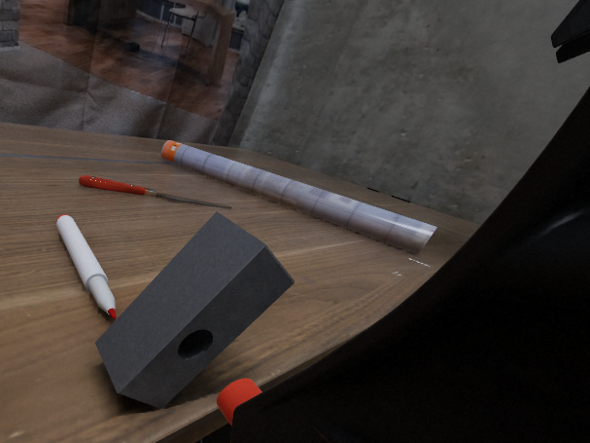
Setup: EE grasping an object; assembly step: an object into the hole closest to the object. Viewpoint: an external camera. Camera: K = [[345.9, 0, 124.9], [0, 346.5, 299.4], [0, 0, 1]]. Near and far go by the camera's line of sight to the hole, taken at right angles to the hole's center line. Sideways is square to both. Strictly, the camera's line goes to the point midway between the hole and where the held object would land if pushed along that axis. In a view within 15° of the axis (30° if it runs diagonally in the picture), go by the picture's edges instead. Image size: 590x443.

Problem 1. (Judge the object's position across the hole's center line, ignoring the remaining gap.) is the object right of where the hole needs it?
yes
